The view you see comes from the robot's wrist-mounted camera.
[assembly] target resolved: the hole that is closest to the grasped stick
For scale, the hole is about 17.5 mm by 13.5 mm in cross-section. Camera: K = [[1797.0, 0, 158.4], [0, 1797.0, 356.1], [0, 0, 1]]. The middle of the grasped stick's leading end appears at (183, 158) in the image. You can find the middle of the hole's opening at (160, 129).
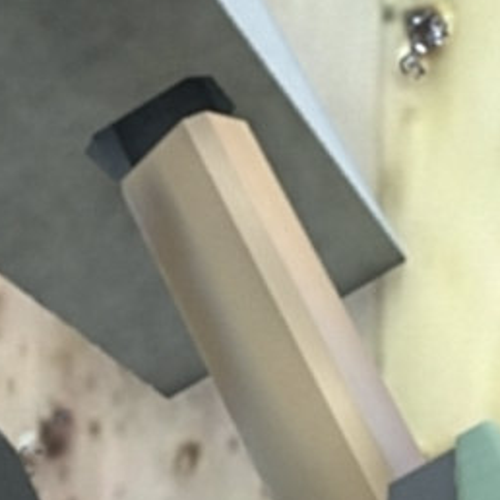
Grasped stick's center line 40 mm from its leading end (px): (331, 449)
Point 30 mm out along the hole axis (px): (262, 333)
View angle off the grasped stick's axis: 60°
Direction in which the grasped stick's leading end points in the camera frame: [-0.39, -0.82, 0.42]
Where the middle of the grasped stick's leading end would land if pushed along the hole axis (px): (160, 111)
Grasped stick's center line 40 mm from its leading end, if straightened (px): (329, 449)
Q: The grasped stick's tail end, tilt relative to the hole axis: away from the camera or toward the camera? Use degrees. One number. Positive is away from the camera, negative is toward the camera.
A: 0
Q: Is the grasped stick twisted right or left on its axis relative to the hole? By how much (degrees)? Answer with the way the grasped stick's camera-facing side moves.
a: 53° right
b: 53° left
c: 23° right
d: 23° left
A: d
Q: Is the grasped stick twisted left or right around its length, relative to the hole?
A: Left
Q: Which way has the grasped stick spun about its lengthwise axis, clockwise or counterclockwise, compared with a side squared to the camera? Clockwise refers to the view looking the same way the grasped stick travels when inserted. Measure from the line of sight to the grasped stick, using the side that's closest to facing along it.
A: Counterclockwise
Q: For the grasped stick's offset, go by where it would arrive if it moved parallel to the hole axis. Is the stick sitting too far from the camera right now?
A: No
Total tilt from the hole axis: 0°
